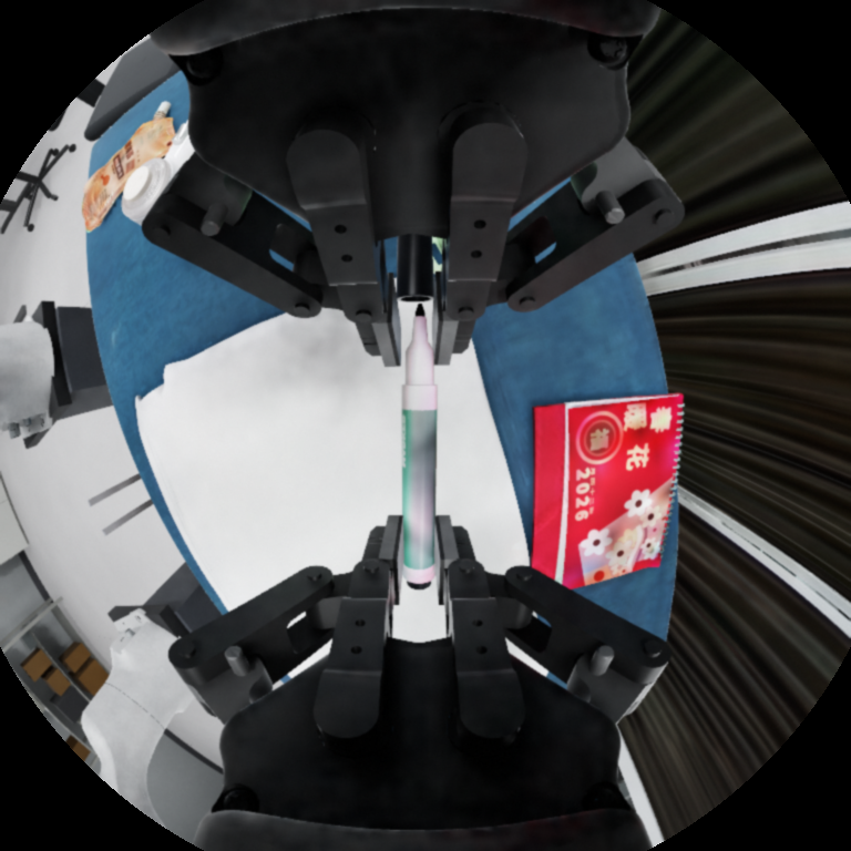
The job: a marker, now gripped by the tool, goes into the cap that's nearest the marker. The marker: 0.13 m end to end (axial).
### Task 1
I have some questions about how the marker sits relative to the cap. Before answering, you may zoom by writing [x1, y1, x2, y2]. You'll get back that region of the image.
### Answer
[360, 270, 480, 390]
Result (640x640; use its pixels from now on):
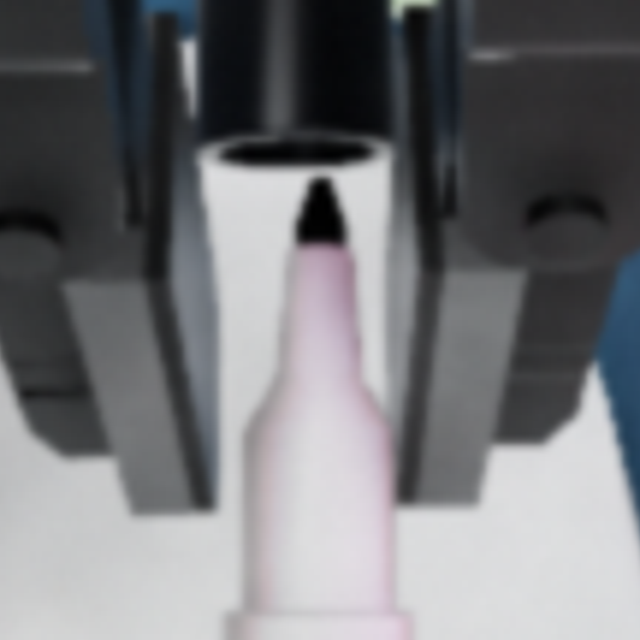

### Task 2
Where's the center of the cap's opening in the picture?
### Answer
(297, 153)

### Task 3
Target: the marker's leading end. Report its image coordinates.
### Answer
(321, 177)

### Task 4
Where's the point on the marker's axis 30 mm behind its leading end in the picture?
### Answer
(317, 558)

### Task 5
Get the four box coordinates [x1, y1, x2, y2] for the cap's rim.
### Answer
[217, 137, 377, 167]

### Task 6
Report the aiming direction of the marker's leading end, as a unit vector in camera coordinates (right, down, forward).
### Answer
[0.01, -0.99, -0.14]

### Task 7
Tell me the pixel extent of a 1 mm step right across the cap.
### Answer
12.9

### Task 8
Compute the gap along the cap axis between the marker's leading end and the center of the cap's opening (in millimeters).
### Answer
2 mm

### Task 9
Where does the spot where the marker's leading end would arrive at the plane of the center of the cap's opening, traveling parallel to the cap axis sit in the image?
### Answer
(320, 153)

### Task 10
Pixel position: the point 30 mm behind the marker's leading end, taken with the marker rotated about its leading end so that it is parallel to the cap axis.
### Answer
(328, 558)

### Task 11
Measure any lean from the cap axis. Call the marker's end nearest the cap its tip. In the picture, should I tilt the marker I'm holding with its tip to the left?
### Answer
Yes

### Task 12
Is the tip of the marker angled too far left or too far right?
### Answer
Too far right

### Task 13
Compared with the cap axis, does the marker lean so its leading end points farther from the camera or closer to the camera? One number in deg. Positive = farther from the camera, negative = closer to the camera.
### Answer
2.7

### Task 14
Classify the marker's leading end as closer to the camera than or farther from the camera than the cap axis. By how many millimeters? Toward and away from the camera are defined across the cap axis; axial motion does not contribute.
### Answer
Unclear from this view: probably between 8 mm closer and 3 mm farther. I'd look again from closer, or from another side.
